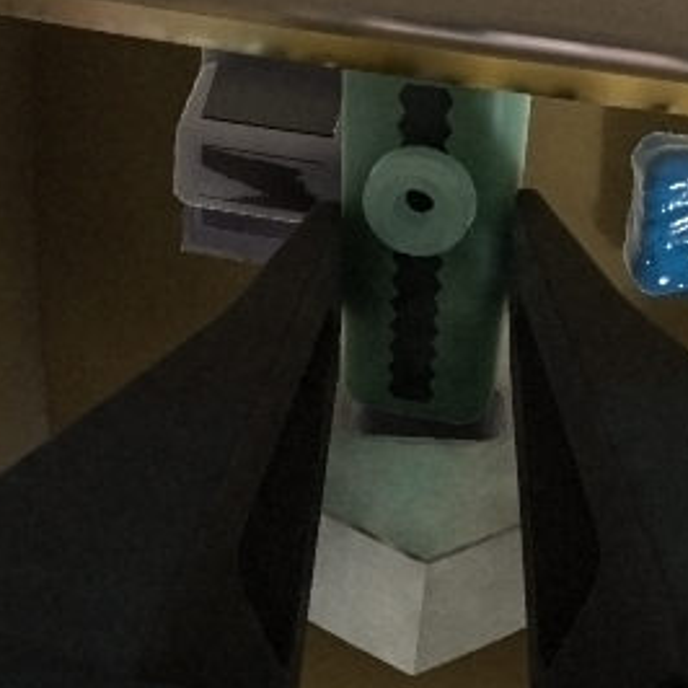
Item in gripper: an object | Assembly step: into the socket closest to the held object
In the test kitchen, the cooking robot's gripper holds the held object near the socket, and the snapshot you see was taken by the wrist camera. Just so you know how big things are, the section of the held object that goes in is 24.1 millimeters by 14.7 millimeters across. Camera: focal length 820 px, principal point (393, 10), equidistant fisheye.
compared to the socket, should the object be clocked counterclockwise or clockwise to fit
counterclockwise

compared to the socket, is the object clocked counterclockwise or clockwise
clockwise

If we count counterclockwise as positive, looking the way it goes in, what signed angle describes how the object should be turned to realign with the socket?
12.7°

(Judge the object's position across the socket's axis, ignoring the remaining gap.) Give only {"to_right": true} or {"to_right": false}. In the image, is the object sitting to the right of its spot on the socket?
{"to_right": false}

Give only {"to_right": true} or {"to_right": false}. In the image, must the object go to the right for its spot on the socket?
{"to_right": true}
